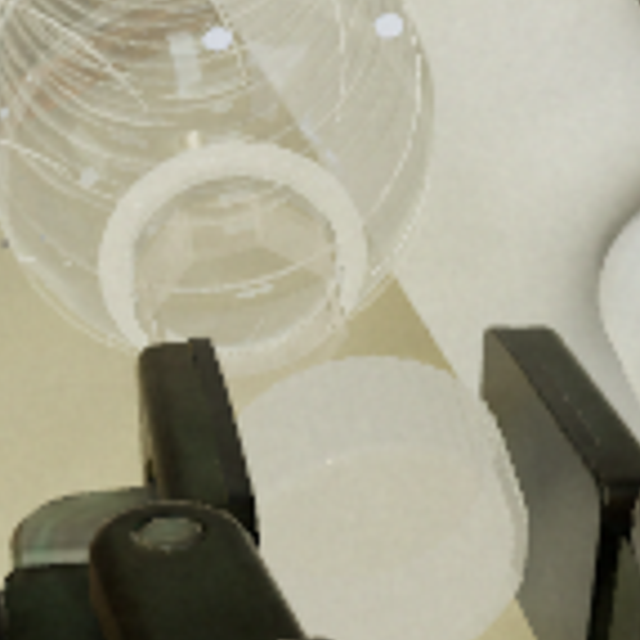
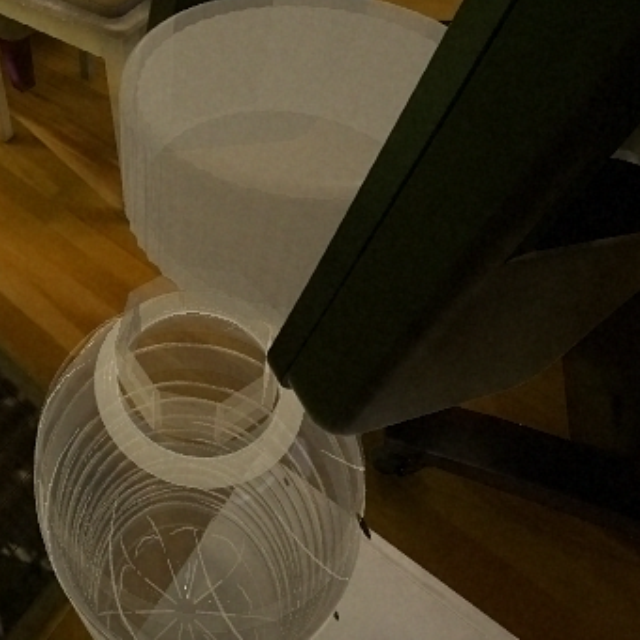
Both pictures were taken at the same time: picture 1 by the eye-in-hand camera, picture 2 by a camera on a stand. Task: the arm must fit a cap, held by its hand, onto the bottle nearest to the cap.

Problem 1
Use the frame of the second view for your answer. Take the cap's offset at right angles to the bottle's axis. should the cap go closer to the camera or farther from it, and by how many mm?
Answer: farther from the camera, 4 mm
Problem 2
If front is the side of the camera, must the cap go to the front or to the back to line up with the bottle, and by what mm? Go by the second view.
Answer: To the back, 4 mm.
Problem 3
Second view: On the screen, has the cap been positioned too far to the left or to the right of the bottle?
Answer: It has been positioned too far to the right.
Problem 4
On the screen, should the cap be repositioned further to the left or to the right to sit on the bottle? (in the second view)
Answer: It should be repositioned further to the left.
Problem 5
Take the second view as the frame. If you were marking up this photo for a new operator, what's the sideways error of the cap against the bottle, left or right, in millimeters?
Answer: Right, 7 mm
